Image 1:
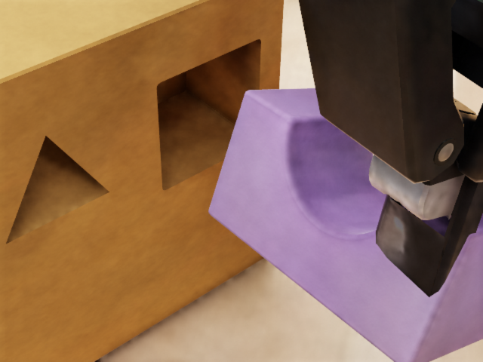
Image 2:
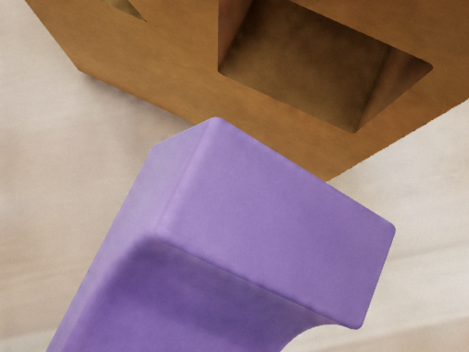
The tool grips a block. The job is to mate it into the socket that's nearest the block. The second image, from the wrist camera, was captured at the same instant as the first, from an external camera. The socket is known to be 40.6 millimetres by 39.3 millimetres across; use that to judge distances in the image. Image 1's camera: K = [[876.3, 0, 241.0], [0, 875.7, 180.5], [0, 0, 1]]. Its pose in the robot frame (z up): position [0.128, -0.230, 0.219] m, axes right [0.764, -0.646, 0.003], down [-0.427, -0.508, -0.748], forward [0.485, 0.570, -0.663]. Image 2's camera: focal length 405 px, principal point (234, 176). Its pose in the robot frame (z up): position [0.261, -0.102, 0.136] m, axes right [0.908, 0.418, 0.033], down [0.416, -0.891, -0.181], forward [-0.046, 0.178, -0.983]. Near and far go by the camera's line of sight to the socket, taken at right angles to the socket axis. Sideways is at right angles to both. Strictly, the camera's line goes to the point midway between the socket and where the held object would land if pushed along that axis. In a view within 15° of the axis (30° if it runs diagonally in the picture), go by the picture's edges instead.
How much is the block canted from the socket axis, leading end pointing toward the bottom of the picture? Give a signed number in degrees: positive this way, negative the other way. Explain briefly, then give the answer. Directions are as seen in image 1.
Leading end at (270, 148)
50 mm back along its center line: (400, 237)
If it were straight, that would be at (399, 242)
The difference has a component of 5.2 px toward the top of the picture
At about 3.89 px/mm, that's 5.2 / 3.89 = 1.3 mm
Its back end leans asin(1.3 / 50) = 1° that way, so its leading end points toward the bottom of the picture
Final answer: 1
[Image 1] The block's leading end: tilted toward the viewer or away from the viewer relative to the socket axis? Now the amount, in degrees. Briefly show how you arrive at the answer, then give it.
If it were straight, the block would be seen about 55° from end-on
It's seen about 54° from end-on
Its back end leans 55 - 54 = 1° toward the viewer, so its leading end points away from the viewer
Final answer: Away, 1°
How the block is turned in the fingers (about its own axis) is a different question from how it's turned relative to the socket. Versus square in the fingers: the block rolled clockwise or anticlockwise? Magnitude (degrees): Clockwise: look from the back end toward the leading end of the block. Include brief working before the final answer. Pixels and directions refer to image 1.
Across its leading end, its midline runs from (251, 206) to (291, 87)
Square in the fingers, that would run from (260, 203) to (281, 88)
So it's rolled about 11° clockwise
Final answer: Clockwise, 11°
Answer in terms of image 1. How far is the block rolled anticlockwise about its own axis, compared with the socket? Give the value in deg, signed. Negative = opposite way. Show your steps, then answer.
Across its leading end, its midline runs from (251, 206) to (291, 87)
Matched to the socket, that would run from (269, 199) to (271, 92)
So it's rolled about 22° clockwise
Final answer: -22
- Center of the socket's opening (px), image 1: (211, 115)
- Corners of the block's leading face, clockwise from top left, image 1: (243, 88), (333, 85), (293, 199), (205, 213)
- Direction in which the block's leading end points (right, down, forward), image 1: [-0.65, -0.48, 0.59]
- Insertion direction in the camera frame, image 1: [-0.65, -0.51, 0.57]
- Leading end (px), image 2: (260, 178)
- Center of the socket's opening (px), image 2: (301, 70)
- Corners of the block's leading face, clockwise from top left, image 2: (153, 142), (216, 111), (401, 226), (283, 214)
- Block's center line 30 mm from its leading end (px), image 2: (194, 325)
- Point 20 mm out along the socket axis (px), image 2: (263, 152)
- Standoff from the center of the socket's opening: 25.7 mm
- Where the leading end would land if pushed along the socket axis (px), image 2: (310, 68)
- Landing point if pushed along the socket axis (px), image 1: (215, 107)
